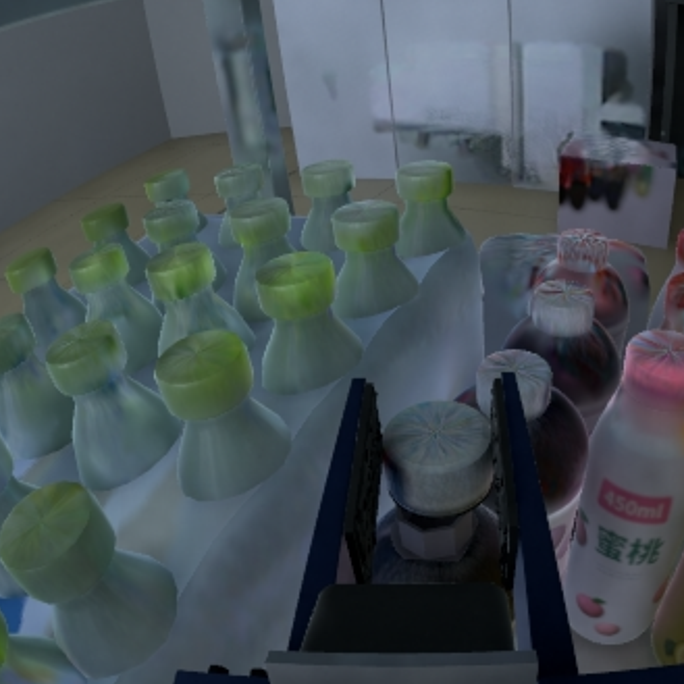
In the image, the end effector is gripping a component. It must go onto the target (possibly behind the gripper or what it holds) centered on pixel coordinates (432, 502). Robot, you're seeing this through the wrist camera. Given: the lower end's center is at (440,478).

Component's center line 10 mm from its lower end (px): (437,454)
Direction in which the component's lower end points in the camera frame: [0.07, 0.74, 0.67]
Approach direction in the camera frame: [0.06, 0.74, 0.67]
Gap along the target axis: 21.8 mm
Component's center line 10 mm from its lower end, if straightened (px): (438,454)
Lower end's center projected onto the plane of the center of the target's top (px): (444,524)
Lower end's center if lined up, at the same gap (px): (427,456)

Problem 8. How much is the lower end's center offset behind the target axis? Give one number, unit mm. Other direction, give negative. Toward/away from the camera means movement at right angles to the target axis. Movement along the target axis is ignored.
-9.8

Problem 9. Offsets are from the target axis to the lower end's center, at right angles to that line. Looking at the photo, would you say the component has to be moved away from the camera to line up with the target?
Yes
